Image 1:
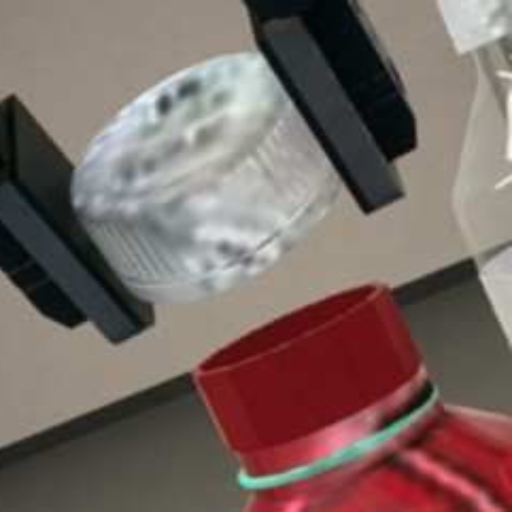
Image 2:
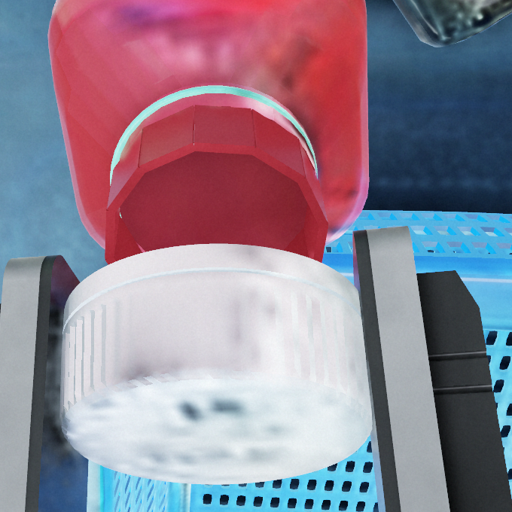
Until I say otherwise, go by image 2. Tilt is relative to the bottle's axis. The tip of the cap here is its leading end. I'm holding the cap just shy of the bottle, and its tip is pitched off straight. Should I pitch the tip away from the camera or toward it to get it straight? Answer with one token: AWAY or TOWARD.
AWAY
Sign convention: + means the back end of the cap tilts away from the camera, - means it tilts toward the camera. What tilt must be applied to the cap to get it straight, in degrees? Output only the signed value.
-26
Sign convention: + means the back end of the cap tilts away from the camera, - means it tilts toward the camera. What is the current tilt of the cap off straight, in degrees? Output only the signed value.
+26
